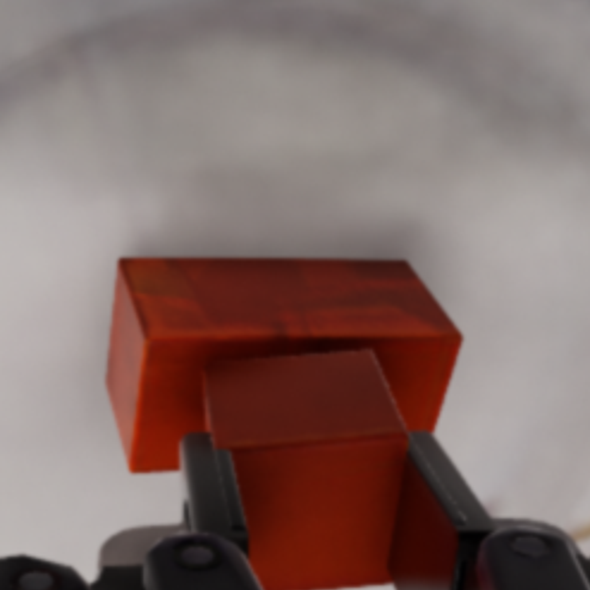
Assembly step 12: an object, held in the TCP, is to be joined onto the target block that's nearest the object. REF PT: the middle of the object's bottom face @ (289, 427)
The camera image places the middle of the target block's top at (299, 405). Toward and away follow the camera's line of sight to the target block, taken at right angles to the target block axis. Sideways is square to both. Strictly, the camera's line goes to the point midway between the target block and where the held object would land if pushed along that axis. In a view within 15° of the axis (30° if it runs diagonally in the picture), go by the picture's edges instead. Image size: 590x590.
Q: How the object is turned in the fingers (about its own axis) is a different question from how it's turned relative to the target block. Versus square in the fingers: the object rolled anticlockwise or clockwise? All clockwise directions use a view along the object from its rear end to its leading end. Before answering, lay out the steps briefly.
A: Across its leading end, its midline runs from (206, 434) to (371, 420)
Square in the fingers, that would run from (206, 427) to (370, 428)
So it's rolled about 6° anticlockwise
Final answer: Anticlockwise
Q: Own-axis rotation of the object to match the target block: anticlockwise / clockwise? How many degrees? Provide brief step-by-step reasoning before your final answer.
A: Across its leading end, its midline runs from (206, 434) to (371, 420)
Matched to the target block, that would run from (207, 421) to (369, 433)
So it's rolled about 10° anticlockwise
Final answer: Clockwise, 10 degrees
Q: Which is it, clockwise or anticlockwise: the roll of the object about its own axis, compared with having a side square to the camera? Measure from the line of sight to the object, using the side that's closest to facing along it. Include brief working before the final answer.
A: Across its leading end, its midline runs from (206, 434) to (371, 420)
Square to the camera, that would run from (209, 448) to (370, 406)
So it's rolled about 11° clockwise
Final answer: Clockwise
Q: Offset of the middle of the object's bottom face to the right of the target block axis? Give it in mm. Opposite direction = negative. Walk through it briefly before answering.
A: Leading end at (289, 427), target block at (299, 405)
Gap along the axis ≈ 4.9 mm
Pushed straight on, it lands at (281, 410)
Its miss has a component of 17.9 px to the left
Scale that way ≈ 5.66 px/mm
Offset = 17.9 / 5.66 = 3.2 mm
Final answer: -3.2
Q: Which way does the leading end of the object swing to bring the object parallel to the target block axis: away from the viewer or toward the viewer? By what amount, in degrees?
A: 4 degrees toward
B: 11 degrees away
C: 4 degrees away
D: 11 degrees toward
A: D
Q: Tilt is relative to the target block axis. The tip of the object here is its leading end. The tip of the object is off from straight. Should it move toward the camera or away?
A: toward
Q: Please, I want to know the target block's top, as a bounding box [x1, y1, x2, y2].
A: [128, 335, 466, 476]
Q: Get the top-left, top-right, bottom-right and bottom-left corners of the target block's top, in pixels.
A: (145, 338), (466, 335), (426, 461), (128, 476)
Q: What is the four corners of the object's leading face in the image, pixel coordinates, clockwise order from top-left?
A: (201, 361), (372, 347), (369, 488), (211, 502)
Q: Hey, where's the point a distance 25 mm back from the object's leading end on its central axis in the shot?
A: (310, 511)
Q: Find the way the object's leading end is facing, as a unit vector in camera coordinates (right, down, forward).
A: [-0.01, -0.51, 0.86]
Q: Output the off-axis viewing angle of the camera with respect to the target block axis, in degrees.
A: 42 degrees
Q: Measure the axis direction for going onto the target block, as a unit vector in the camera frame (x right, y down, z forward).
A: [-0.18, -0.61, 0.77]
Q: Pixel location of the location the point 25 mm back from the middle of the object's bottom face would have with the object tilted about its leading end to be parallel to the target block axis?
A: (334, 525)
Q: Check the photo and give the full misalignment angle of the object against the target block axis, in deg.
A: 12 degrees
